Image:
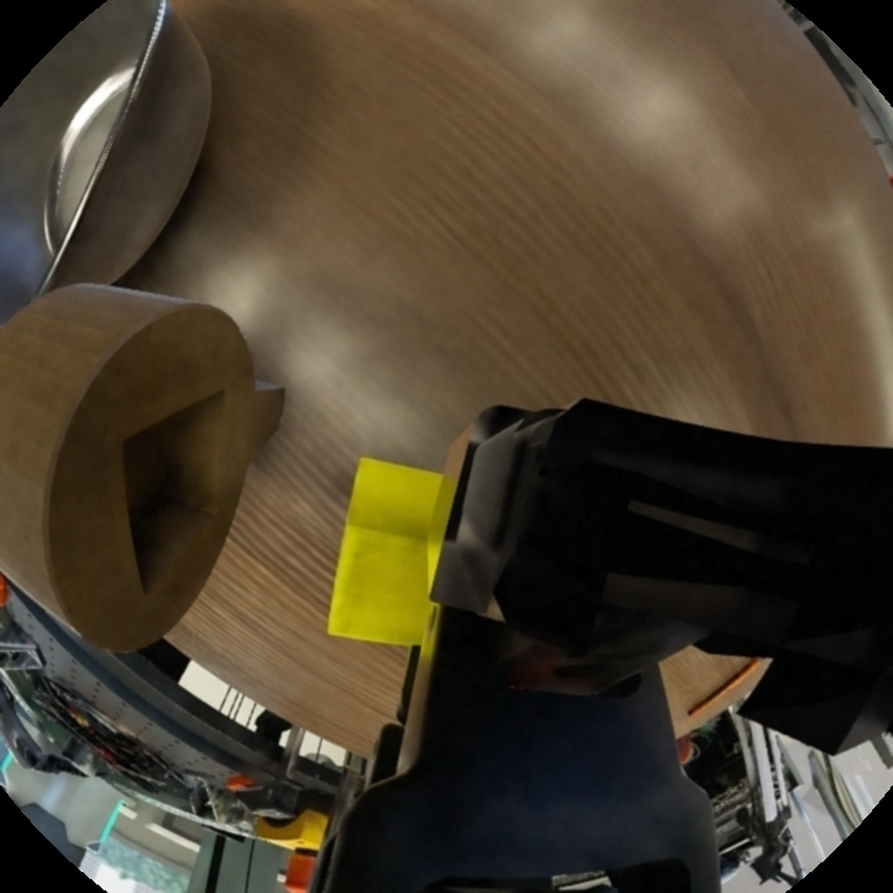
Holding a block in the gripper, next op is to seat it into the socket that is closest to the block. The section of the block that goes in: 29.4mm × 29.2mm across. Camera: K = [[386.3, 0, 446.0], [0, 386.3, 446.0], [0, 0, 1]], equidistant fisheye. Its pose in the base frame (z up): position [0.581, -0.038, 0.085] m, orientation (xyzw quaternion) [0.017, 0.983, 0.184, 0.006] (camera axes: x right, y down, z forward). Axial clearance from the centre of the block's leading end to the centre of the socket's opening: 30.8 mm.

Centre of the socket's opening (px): x=180, y=487
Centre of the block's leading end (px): x=342, y=542
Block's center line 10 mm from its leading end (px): x=386, y=551
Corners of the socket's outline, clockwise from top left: x=120, y=441, x=225, y=388, x=218, y=513, x=144, y=597
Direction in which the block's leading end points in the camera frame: [-0.95, -0.23, -0.21]
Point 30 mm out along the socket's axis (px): x=327, y=540
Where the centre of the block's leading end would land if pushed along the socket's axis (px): x=217, y=500
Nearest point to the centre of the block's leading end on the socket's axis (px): x=332, y=541
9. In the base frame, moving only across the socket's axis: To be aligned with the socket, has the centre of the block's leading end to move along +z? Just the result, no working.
Yes
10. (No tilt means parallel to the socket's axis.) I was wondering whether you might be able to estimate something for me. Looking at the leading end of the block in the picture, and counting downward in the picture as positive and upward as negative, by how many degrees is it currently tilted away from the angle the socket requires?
+5°
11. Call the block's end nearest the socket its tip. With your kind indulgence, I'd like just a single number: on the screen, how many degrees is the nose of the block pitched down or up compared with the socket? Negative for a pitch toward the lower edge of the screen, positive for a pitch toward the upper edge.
-5°
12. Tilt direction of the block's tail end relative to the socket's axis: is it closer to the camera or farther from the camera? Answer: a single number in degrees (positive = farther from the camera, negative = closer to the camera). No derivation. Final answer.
5
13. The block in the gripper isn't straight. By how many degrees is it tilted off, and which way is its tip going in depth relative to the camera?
5°, tip toward the camera
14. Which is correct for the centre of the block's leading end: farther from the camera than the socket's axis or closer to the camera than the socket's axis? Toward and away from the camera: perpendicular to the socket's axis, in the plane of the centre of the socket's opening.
Farther
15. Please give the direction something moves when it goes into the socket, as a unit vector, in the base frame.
[0.94, -0.33, 0.00]
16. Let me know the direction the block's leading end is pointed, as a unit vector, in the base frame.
[0.94, -0.32, 0.12]
